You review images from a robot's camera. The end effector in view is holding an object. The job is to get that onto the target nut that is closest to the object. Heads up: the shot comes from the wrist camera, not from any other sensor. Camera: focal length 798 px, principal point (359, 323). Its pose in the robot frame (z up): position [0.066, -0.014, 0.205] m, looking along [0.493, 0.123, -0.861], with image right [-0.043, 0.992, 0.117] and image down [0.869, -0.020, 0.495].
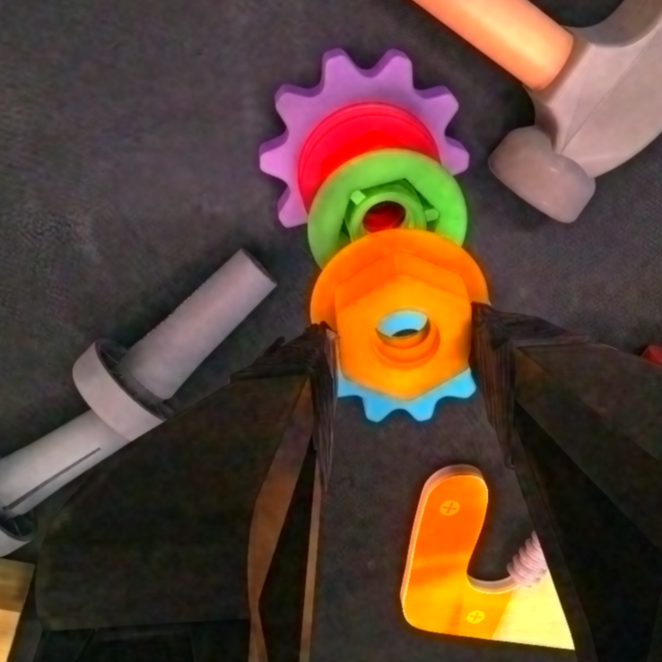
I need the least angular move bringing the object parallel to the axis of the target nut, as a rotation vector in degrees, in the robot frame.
[-4, -1, 0]
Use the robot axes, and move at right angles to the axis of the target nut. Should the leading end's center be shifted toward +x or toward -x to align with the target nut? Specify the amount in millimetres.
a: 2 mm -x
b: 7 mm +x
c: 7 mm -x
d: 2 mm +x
c
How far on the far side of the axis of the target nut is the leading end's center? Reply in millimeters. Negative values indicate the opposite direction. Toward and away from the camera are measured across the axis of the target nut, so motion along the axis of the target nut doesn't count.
6
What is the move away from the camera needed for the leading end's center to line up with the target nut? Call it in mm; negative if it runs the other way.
-6
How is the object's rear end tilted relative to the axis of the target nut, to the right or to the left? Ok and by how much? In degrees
Left, 4°
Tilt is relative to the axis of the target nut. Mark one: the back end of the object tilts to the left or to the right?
left
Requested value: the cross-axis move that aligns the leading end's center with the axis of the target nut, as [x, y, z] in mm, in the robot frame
[-7.1, 0.8, 0.0]
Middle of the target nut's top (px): (388, 228)
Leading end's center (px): (399, 307)
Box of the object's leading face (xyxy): [310, 226, 487, 380]
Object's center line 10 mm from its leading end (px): (404, 334)
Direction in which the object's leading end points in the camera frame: [-0.04, -0.52, 0.86]
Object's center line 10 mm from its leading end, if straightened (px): (407, 333)
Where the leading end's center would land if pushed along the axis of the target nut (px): (383, 259)
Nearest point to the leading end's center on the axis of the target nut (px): (406, 274)
